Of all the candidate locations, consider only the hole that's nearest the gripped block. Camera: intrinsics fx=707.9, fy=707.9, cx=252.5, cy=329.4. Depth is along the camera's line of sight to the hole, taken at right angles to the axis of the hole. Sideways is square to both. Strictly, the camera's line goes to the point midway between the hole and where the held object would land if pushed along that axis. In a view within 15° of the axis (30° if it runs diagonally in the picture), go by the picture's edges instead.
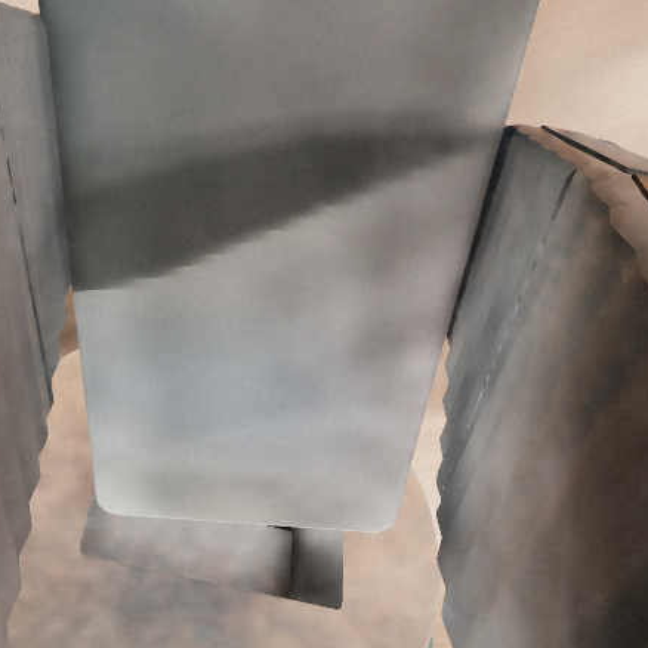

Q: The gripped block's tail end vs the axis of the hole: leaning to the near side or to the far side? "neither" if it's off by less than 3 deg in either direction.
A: Far side
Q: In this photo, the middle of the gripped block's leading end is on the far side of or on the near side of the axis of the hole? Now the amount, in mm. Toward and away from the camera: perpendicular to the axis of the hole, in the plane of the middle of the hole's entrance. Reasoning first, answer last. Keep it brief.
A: Leading end at (248, 458), hole at (224, 504)
Gap along the axis ≈ 18.7 mm
Pushed straight in, it lands at (224, 502)
Its miss has a component of 1.9 px to the far side
Scale that way ≈ 4.07 px/mm
Offset = 1.9 / 4.07 = 0.5 mm
So: 0.5 mm to the far side
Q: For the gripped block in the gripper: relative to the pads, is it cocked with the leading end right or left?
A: Right
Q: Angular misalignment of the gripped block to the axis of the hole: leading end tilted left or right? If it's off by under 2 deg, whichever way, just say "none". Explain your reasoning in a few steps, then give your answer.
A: Leading end at (248, 458)
50 mm back along its center line: (266, 236)
If it were straight, that would be at (346, 287)
The difference has a component of 96.3 px left
At about 6.59 px/mm, that's 96.3 / 6.59 = 14.6 mm
Its tail end leans asin(14.6 / 50) = 17° that way, so its leading end points right
So: Right
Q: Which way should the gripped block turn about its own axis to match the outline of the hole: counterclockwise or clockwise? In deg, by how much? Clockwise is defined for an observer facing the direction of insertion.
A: 1 deg clockwise
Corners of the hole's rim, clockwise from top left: (117, 407), (343, 464), (343, 611), (77, 553)
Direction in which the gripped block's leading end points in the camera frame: [-0.06, 0.80, 0.60]
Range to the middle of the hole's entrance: 15.8 cm
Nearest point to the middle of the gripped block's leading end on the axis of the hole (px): (249, 461)
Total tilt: 18 deg
